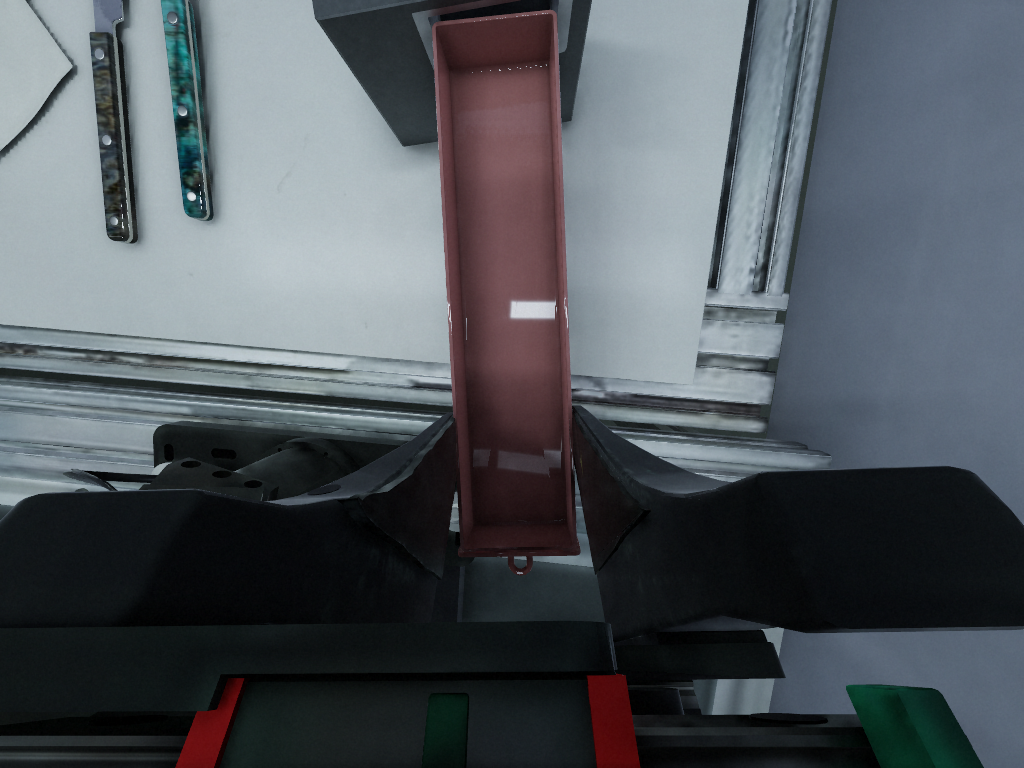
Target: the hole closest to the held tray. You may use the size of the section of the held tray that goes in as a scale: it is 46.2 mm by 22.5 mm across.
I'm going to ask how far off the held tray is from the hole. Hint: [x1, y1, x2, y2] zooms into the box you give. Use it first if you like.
[170, 0, 740, 570]
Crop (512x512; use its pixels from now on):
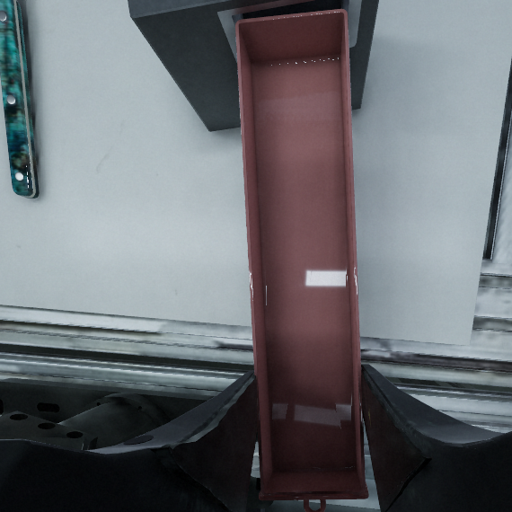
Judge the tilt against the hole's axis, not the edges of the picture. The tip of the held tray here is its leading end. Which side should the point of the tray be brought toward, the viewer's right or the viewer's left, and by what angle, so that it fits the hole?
The viewer's left, 3°
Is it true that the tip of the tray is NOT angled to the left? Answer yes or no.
yes
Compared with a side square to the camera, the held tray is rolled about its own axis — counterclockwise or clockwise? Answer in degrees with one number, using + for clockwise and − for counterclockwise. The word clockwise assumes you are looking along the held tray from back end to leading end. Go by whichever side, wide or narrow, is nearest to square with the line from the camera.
-3
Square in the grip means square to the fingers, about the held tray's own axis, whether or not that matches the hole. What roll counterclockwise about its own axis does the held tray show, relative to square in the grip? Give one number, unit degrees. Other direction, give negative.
1
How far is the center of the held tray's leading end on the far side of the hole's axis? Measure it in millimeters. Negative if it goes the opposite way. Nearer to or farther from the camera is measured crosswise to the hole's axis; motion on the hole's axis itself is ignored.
0.1
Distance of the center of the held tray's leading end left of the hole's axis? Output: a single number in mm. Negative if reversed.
0.2
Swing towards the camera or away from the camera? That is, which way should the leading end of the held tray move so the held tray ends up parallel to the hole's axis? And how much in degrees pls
Towards, 4 degrees
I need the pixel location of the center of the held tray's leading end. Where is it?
[293, 38]
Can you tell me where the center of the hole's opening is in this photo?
[292, 30]
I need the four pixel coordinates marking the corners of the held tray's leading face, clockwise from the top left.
[235, 19], [346, 7], [343, 54], [248, 64]
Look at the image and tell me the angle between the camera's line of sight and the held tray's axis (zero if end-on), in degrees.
49 degrees
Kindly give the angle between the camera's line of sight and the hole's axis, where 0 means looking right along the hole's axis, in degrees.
52 degrees
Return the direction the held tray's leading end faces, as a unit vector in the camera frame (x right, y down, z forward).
[-0.05, -1.00, -0.05]
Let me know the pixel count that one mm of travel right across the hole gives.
2.3
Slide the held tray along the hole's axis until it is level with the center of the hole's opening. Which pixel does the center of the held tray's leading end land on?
[292, 31]
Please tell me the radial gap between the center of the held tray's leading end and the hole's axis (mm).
0.2 mm
